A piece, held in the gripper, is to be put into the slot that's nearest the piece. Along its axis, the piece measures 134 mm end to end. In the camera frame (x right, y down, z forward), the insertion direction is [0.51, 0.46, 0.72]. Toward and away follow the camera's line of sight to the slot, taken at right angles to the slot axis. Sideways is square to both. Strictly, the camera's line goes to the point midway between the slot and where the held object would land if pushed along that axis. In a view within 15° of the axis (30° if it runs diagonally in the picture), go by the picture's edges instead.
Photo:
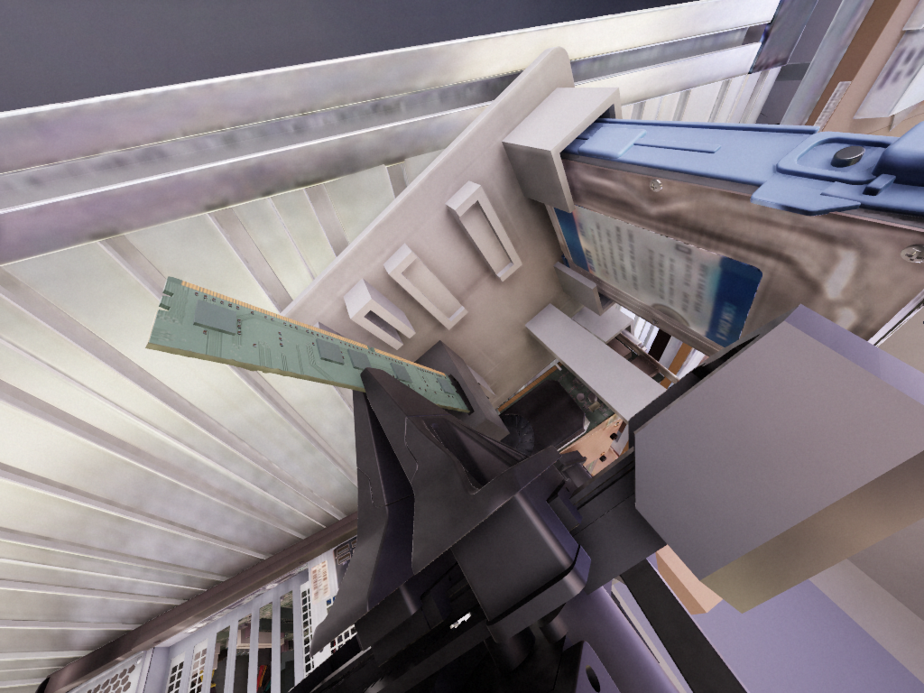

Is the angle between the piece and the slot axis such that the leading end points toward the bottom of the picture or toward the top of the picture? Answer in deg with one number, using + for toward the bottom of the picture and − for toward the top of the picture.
-10
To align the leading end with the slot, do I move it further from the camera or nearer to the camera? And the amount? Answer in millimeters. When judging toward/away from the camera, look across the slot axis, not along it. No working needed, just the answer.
nearer, 0.1 mm
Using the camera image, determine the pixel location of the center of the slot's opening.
(459, 393)
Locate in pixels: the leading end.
(457, 392)
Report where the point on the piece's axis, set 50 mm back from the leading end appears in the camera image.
(397, 375)
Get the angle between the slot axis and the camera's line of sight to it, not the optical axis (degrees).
38°
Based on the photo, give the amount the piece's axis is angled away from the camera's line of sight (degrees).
37°
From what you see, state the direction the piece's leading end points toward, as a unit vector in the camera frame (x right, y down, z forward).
[0.57, 0.29, 0.77]
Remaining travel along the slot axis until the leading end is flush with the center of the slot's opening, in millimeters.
2.2 mm
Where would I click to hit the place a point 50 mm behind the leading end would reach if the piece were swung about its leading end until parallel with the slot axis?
(404, 357)
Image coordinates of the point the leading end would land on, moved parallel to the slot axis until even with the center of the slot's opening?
(459, 393)
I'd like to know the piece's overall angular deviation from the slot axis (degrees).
11°
